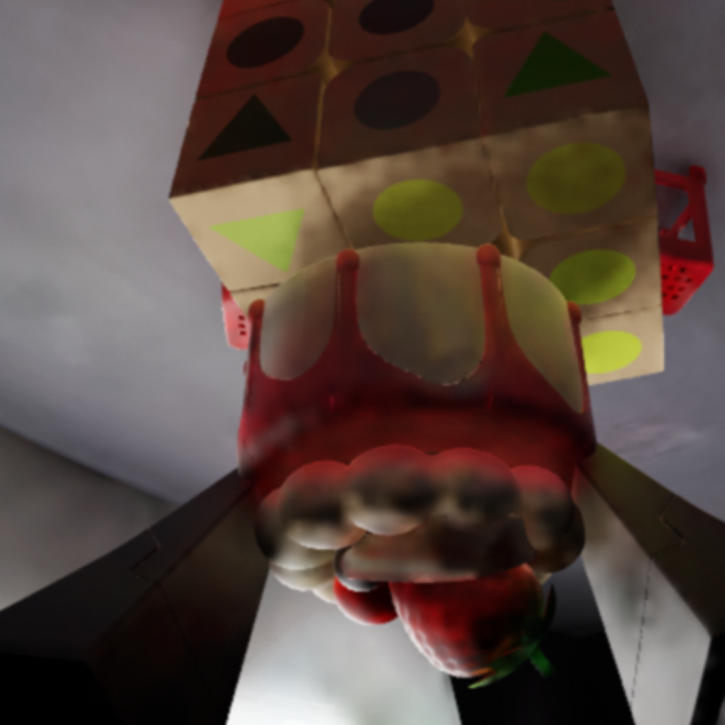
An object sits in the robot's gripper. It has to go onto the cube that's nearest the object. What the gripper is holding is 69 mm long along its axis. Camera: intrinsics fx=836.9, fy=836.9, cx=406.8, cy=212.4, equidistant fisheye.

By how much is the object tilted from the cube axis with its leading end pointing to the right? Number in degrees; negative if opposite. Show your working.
Leading end at (410, 340)
50 mm back along its center line: (418, 580)
If it were straight, that would be at (415, 580)
The difference has a component of 3.2 px to the right
At about 5.91 px/mm, that's 3.2 / 5.91 = 0.5 mm
Its back end leans asin(0.5 / 50) = 1° that way, so its leading end points to the left
Answer: -1
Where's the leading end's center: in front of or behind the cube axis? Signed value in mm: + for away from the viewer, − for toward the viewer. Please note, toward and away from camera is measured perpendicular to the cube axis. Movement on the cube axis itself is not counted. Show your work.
Leading end at (410, 340), cube at (452, 303)
Gap along the axis ≈ 9.3 mm
Pushed straight on, it lands at (409, 303)
Its miss has a component of 1.6 px toward the viewer
Scale that way ≈ 2.89 px/mm
Offset = 1.6 / 2.89 = 0.6 mm
Answer: -0.6
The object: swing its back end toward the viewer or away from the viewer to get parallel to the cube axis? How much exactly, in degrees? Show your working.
Leading end at (410, 340)
50 mm back along its center line: (418, 580)
If it were straight, that would be at (415, 580)
The difference has a component of 0.6 px away from the viewer
At about 1.77 px/mm, that's 0.6 / 1.77 = 0.3 mm
Its back end leans asin(0.3 / 50) = 0° that way
Answer: 0°
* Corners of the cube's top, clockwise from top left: (163, 200), (655, 101), (665, 375), (320, 428)
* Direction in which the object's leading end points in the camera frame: [-0.03, -0.73, 0.68]
